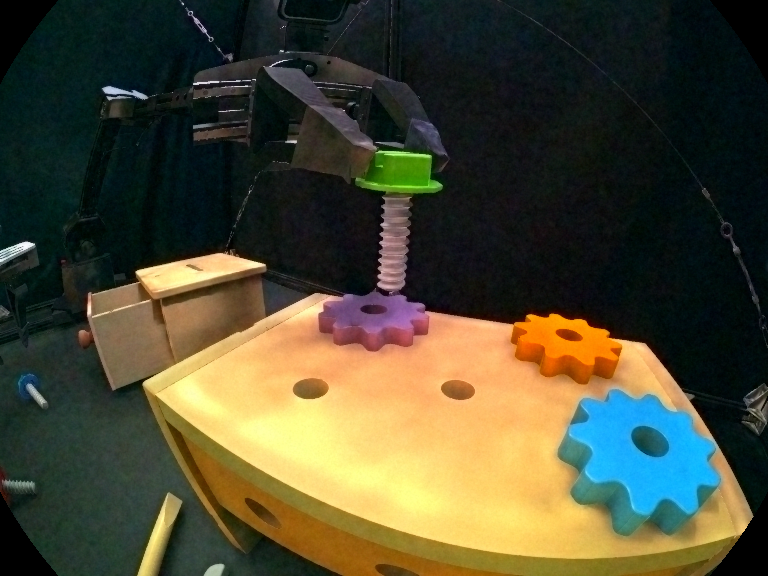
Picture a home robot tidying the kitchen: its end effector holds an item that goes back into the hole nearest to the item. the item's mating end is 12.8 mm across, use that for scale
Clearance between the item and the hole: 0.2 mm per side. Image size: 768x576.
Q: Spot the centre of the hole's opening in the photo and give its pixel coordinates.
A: (374, 308)

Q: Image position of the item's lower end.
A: (389, 287)

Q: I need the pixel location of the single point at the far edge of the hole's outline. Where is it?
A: (374, 304)

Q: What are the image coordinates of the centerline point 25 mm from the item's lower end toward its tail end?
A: (392, 235)

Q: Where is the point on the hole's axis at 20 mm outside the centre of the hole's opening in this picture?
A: (374, 268)

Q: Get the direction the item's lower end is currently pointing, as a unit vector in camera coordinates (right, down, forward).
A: [-0.06, 0.87, 0.48]

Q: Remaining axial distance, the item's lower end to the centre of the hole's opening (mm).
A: 13 mm

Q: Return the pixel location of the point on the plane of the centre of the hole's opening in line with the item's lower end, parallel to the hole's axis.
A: (388, 313)

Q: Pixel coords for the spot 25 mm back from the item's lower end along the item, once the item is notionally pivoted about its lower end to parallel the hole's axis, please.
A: (390, 232)

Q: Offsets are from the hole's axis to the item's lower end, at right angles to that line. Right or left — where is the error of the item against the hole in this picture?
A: Right

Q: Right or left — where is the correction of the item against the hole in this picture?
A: Left

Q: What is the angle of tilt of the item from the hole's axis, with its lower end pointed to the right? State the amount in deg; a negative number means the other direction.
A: -1.7

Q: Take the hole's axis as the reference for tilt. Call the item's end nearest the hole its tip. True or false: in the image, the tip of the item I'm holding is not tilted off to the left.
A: False

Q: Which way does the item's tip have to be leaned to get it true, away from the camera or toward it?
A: Toward

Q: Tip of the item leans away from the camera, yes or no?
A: Yes

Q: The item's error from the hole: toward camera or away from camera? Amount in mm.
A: Toward camera, 5 mm.

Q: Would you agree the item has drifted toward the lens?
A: Yes
